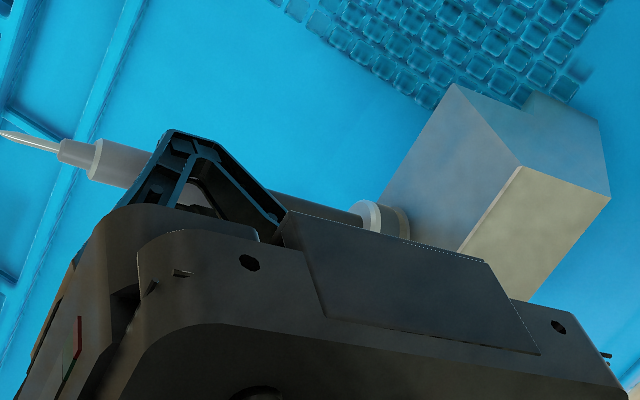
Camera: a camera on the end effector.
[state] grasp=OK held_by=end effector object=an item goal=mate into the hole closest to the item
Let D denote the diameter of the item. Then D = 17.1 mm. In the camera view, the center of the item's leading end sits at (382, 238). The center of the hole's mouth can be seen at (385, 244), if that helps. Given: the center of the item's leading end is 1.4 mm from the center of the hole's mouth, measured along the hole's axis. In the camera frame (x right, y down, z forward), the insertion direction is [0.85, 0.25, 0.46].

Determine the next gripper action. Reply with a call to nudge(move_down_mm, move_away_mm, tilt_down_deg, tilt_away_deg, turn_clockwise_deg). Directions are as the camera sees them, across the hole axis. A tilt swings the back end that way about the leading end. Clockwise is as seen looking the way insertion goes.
nudge(1.3, -0.2, 0, -1, 0)

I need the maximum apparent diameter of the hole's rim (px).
69 px

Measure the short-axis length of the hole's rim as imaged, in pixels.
38 px

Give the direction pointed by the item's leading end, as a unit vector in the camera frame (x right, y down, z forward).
[0.86, 0.25, 0.45]

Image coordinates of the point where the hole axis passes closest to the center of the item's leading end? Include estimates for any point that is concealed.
(381, 243)

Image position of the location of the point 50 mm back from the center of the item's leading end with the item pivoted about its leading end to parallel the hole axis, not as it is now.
(209, 190)

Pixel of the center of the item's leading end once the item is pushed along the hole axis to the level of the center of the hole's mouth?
(386, 239)

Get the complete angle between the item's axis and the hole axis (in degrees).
1°
